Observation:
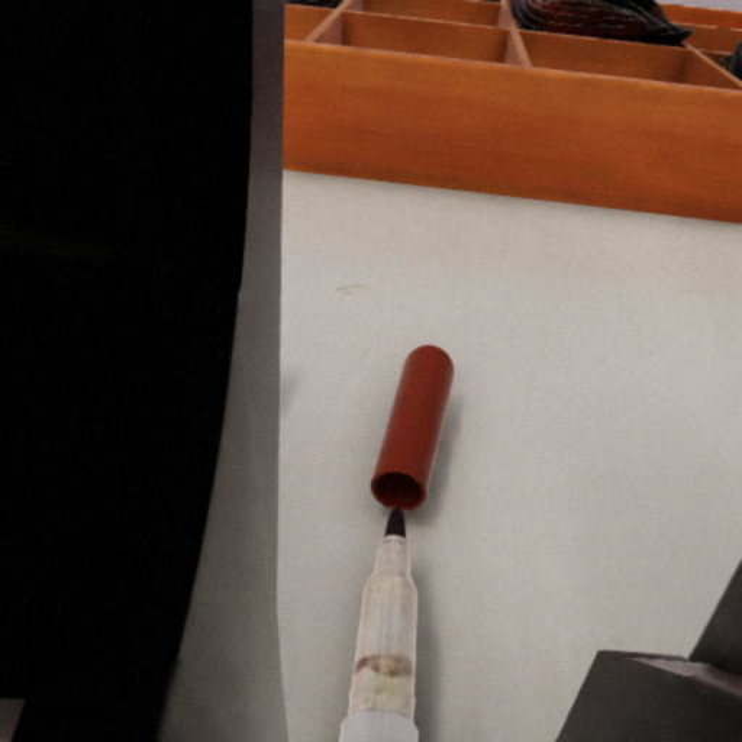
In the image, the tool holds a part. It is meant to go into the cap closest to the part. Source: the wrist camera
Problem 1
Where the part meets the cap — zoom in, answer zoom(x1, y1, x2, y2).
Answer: zoom(240, 400, 550, 710)
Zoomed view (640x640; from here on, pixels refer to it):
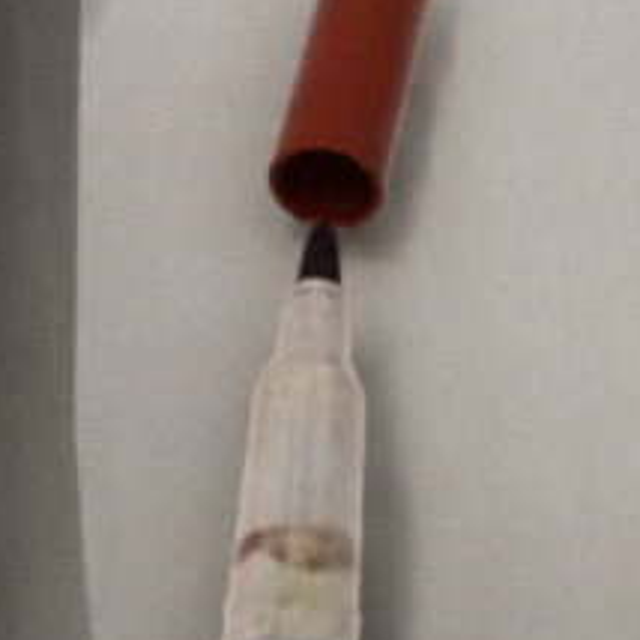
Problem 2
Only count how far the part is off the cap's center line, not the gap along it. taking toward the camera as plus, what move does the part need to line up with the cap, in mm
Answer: -8.9 mm
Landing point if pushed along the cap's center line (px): (348, 122)
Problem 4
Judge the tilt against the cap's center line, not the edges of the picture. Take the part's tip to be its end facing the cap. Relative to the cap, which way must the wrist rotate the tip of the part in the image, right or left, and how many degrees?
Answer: Right, 7.2 degrees
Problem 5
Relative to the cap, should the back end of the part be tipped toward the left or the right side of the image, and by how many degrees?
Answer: Toward the left side, 7.2 degrees
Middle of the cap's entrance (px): (325, 188)
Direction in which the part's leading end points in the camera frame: [0.09, -0.63, 0.77]
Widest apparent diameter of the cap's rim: 100 px
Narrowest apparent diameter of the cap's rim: 69 px
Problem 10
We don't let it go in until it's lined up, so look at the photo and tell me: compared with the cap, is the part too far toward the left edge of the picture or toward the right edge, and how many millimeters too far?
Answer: Toward the right edge, 0.6 mm
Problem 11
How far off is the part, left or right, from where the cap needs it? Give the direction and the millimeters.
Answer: 0.6 mm right
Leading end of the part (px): (323, 224)
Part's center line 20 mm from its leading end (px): (305, 442)
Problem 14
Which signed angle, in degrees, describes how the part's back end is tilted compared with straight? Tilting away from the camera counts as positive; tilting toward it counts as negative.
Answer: +2.4°
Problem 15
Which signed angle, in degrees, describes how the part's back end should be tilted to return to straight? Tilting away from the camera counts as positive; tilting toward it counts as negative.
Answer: -2.4°
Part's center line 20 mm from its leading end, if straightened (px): (273, 428)
